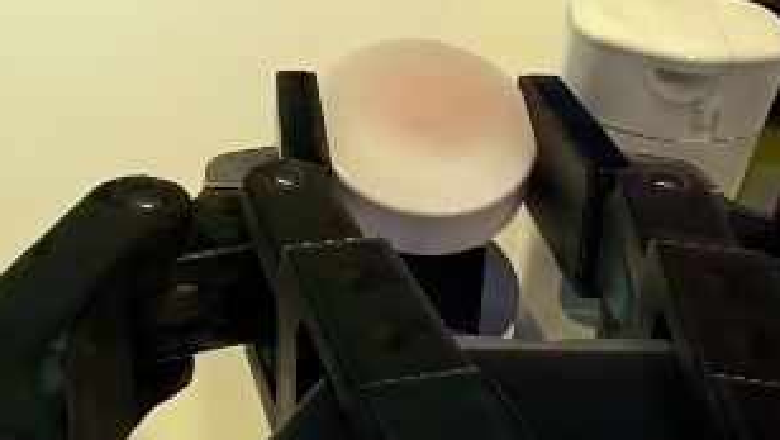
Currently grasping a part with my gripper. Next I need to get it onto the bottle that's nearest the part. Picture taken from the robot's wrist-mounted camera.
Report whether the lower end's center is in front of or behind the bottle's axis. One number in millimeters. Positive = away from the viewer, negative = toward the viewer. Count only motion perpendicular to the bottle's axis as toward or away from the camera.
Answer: +5
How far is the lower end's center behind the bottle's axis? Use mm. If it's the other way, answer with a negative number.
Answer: +5
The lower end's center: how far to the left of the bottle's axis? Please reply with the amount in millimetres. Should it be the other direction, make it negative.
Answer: +5
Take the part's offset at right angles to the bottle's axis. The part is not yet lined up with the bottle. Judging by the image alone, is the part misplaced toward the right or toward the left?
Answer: Toward the left
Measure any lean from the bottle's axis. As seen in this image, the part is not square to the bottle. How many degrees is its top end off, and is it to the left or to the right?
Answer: 2 degrees, to the right
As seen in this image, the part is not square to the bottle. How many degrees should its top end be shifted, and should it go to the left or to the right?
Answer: 2 degrees, to the left
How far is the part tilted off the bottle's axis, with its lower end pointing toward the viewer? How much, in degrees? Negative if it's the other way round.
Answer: -10
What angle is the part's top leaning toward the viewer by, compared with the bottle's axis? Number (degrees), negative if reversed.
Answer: +10
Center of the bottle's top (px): x=426, y=276
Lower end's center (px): x=415, y=159
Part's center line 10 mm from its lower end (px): x=421, y=125
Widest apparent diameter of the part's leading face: 224 px
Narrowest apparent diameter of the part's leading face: 175 px
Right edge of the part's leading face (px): x=527, y=181
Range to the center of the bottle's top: 18.6 cm
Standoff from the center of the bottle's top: 24 mm
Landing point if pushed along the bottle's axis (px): x=404, y=250
